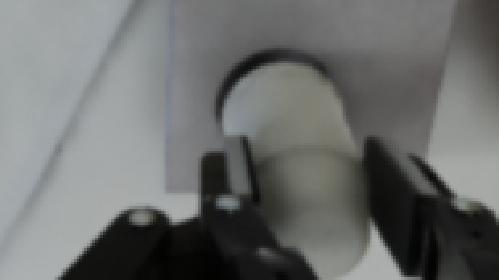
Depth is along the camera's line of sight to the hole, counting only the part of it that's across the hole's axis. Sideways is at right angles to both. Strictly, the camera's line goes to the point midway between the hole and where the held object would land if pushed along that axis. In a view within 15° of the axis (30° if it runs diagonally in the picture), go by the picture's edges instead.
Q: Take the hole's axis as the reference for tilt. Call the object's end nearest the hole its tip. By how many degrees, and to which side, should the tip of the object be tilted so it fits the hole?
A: 4° to the left

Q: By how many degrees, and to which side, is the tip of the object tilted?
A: 4° to the right

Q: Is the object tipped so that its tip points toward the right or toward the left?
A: Its tip points toward the right.
